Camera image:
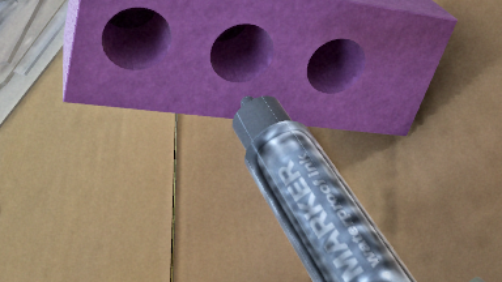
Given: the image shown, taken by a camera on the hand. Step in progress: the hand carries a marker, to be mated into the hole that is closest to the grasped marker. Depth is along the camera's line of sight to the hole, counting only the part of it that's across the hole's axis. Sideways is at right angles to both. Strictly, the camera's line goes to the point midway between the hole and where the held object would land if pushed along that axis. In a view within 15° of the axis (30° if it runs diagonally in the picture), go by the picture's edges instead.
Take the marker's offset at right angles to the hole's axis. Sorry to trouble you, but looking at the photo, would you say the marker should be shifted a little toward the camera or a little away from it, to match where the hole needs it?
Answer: away
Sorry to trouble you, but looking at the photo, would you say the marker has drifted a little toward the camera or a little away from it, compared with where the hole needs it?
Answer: toward
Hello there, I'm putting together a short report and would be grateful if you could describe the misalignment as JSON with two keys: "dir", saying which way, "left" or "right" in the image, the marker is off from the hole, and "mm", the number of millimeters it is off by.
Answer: {"dir": "left", "mm": 5.3}
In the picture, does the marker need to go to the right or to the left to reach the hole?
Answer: It needs to go to the right.
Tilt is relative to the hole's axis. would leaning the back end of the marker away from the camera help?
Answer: no
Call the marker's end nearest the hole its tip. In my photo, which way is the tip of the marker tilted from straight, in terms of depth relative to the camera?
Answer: Toward the camera
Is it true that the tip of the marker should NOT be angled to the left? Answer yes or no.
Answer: yes
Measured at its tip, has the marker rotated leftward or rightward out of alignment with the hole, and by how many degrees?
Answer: Leftward, 6°
